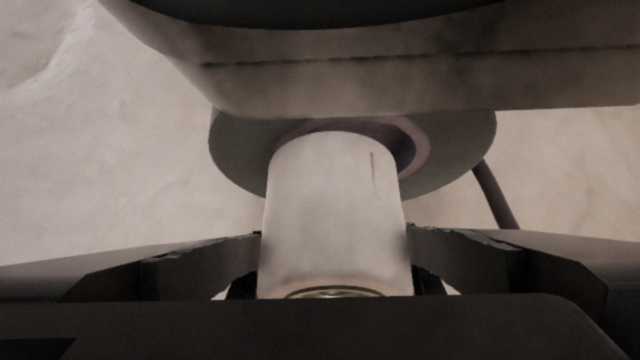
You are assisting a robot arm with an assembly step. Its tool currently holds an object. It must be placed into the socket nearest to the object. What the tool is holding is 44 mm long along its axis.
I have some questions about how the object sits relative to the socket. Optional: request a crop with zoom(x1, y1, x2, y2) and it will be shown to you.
zoom(190, 30, 520, 360)
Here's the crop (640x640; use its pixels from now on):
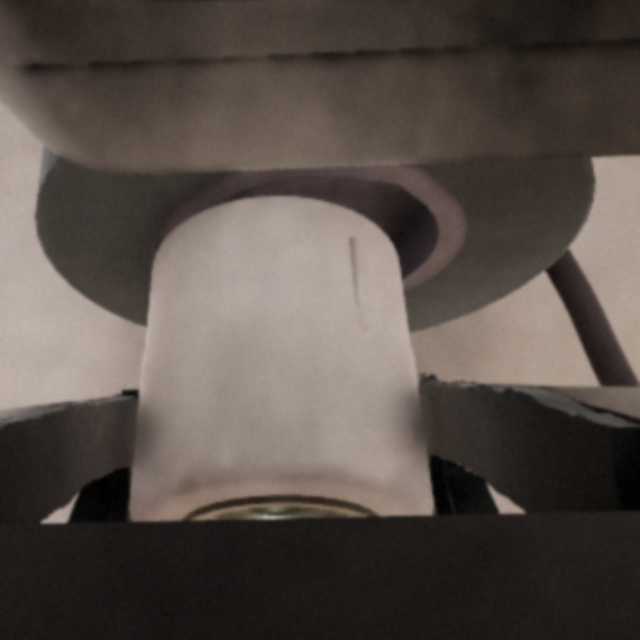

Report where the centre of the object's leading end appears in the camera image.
x=275, y=272

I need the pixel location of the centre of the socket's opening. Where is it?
x=310, y=249

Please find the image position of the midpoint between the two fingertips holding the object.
x=278, y=425

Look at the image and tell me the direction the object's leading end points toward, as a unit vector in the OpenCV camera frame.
[0.00, -0.83, 0.55]

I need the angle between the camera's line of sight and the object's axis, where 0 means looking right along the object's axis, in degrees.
55°

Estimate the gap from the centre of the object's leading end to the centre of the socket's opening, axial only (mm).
4.2 mm

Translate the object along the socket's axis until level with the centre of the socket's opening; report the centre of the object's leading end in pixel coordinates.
x=274, y=250

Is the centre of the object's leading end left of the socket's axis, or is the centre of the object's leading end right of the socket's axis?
Left

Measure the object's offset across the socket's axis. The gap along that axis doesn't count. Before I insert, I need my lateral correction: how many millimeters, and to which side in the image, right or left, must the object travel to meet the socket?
6.2 mm, right

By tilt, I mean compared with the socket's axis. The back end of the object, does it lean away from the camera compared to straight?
No
